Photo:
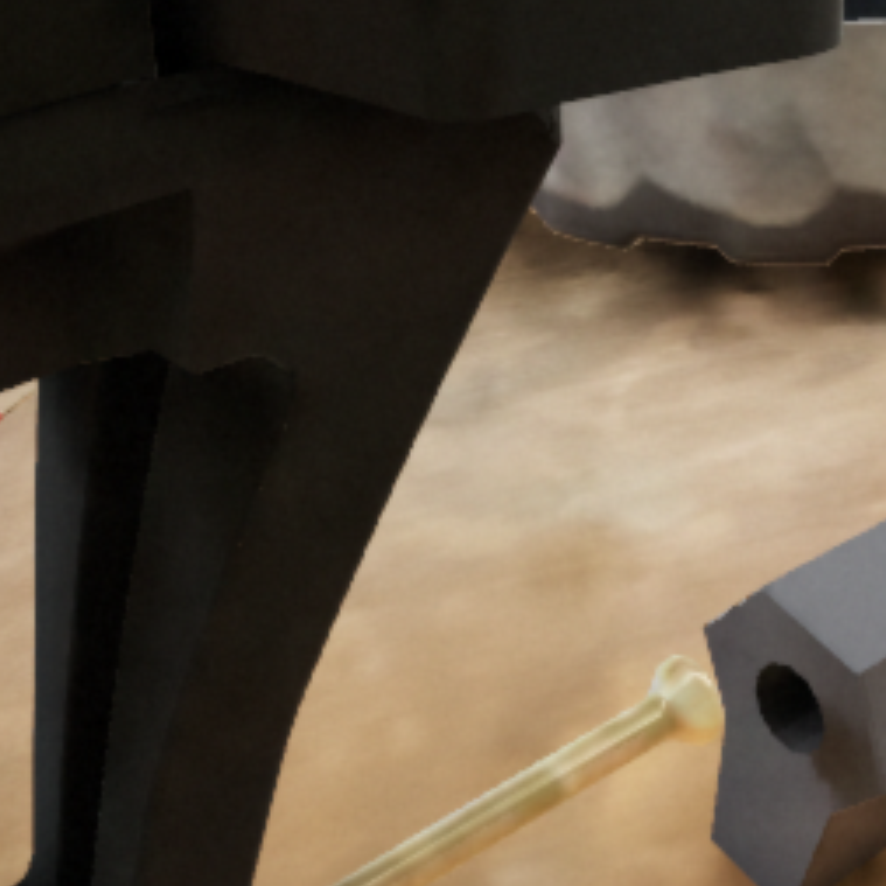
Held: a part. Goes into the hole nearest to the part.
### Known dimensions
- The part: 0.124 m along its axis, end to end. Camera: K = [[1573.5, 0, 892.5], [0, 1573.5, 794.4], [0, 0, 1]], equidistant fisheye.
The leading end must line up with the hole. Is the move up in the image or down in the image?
down

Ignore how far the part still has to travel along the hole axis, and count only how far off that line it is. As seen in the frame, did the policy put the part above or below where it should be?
Above

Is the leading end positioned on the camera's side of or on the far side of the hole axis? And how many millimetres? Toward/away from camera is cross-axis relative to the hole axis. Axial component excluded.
camera's side, 3 mm

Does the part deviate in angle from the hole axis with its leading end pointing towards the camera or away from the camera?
towards

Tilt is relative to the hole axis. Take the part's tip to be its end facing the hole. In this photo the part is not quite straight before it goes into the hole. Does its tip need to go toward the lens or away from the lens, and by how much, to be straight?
Away from the lens, 3°
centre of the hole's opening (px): (789, 709)
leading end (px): (698, 695)
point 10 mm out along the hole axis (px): (707, 759)
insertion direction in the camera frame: [0.69, -0.47, 0.55]
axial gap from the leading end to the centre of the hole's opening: 9 mm
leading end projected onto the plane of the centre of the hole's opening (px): (777, 649)
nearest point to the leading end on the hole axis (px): (713, 756)
